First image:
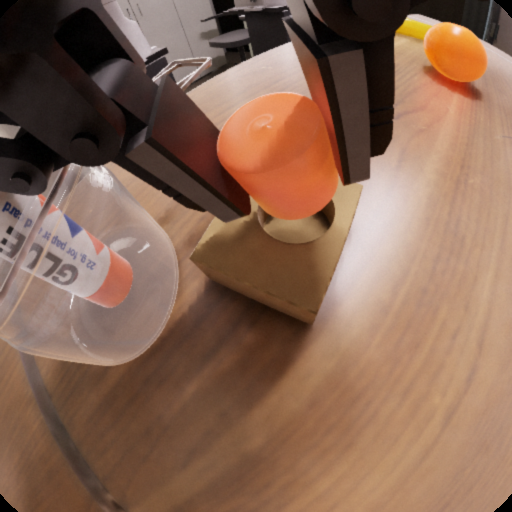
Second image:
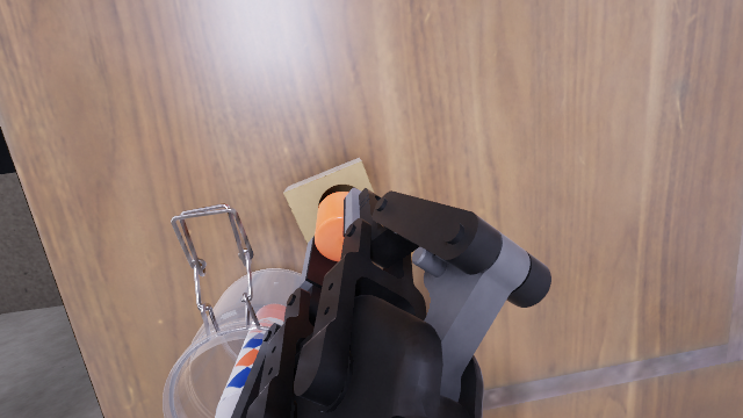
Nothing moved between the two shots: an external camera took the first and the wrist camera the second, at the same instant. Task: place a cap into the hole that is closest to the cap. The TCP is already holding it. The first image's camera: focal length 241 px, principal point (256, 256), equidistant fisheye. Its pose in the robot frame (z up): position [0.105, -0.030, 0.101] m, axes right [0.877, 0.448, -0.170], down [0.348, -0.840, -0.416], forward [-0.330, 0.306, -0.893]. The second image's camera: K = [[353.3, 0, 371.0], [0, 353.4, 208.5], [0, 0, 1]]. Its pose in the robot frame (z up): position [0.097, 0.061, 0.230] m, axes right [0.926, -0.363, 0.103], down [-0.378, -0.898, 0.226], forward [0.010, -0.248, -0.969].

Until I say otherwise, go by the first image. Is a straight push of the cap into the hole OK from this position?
Not yet. Tilt the cap's tail end 14° to the right and 10° away from the viewer, pivoting on its leading end. Then push it straight in.
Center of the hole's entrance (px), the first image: (296, 208)
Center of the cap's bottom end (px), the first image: (294, 179)
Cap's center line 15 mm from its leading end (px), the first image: (279, 151)
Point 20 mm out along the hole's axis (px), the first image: (293, 169)
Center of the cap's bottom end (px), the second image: (343, 214)
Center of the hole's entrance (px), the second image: (342, 208)
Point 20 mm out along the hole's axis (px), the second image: (343, 217)
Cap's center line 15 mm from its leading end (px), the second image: (342, 229)
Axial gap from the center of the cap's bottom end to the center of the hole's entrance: 15 mm
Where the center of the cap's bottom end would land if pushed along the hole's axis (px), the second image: (342, 207)
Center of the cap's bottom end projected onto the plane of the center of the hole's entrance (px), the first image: (296, 208)
